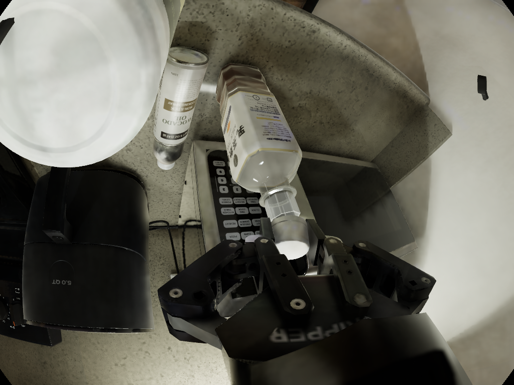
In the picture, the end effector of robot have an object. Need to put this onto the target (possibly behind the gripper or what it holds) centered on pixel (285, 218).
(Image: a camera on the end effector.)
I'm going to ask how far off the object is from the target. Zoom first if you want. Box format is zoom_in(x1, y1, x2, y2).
zoom_in(240, 190, 340, 290)
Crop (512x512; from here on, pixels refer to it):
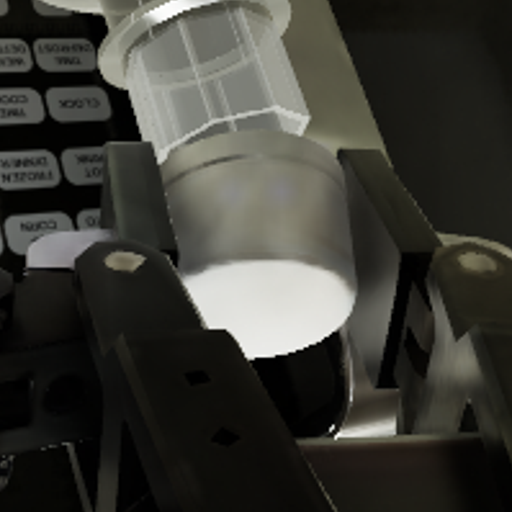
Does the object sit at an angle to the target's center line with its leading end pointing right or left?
Right
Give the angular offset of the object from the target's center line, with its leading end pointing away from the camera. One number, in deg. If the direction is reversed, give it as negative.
19
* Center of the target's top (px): (231, 148)
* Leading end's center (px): (243, 193)
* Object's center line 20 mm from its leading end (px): (254, 303)
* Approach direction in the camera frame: [-0.24, -0.84, 0.49]
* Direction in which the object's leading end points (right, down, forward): [0.01, -0.69, 0.73]
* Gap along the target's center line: 7.6 mm
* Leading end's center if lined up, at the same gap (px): (245, 192)
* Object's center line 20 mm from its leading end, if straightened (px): (281, 313)
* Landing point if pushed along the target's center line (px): (229, 150)
